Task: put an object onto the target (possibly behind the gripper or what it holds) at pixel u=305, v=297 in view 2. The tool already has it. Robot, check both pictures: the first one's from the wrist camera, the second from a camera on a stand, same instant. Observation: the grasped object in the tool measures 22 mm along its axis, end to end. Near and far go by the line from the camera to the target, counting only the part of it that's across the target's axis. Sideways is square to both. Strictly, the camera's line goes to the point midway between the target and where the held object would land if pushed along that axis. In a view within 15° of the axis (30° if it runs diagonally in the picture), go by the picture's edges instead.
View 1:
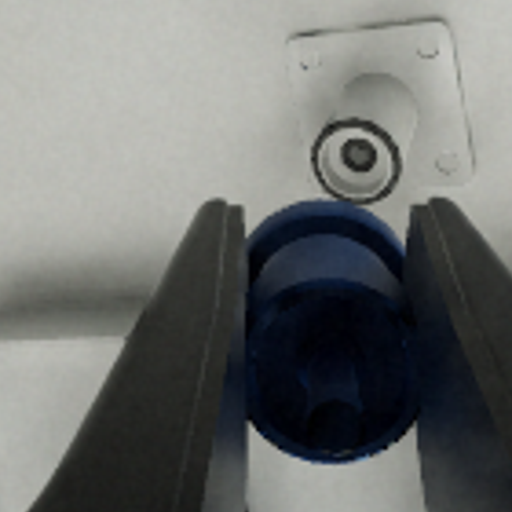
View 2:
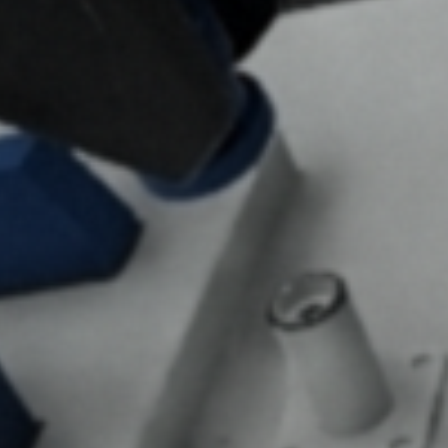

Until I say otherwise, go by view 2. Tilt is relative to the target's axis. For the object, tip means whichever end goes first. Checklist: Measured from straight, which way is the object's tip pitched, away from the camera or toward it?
The tip is pitched 11° away from the camera.

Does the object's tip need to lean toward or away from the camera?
It needs to lean toward the camera.

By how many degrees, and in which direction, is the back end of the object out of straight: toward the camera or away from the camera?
11°, toward the camera

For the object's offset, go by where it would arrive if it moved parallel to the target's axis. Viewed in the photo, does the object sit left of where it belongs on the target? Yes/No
Yes

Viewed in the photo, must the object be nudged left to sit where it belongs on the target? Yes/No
No

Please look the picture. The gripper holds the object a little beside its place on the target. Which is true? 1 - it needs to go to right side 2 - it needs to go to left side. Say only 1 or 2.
1

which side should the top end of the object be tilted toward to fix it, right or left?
right

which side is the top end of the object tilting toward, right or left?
left

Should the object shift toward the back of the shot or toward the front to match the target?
Toward the front

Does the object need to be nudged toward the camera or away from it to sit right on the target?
Toward it

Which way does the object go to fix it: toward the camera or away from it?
Toward the camera, 1.5 mm.
